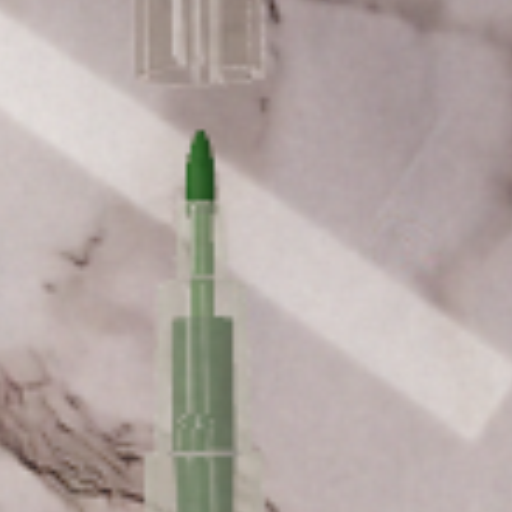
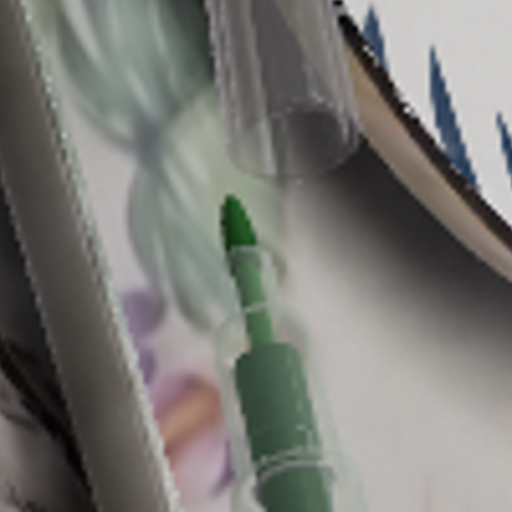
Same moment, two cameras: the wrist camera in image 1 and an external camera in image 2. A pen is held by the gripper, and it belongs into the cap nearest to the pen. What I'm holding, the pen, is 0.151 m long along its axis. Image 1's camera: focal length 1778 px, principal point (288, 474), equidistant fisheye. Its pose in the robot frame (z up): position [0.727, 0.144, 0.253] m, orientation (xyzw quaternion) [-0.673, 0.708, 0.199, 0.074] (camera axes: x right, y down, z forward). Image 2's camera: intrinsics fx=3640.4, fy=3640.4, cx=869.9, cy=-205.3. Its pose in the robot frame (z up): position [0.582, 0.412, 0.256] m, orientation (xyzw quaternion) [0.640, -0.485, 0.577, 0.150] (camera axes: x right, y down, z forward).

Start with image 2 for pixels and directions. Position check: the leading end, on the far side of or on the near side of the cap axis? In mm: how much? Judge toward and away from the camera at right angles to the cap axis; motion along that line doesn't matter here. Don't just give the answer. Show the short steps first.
Image 2: leading end at (229, 195), cap at (294, 142)
Image 1: leading end at (200, 129), cap at (199, 75)
Let g be the gap along the axis, d the offset away from image 2's camera, and s the offset to the right in image 2
s ≈ -5.6 mm
In image 2 it looks 3.1 mm out along the axis: 0.82 g + 0.58 d + 0.01 s = 3.1
In image 1 it looks -0.1 mm across the axis (right is positive): 1.0 d + 0.08 s = -0.1
Solving: g = 3.6 mm, d = 0.3 mm
Answer: far side, 0.3 mm
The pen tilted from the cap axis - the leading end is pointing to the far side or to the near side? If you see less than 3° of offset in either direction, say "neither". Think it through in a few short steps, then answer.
If it were straight, the pen would be seen about 55° from end-on
It's seen about 54° from end-on
Its rear end leans 55 - 54 = 1° to the near side, so its leading end points to the far side
Answer: neither
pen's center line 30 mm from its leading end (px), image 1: (204, 489)
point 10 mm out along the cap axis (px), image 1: (204, 198)
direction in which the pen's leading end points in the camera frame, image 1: [-0.02, -1.00, 0.00]
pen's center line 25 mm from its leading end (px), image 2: (288, 462)
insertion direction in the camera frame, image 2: [-0.24, -0.75, 0.62]
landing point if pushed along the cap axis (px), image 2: (223, 157)
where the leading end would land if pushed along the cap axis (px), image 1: (198, 87)
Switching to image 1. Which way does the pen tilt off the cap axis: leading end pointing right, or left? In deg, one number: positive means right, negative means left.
1
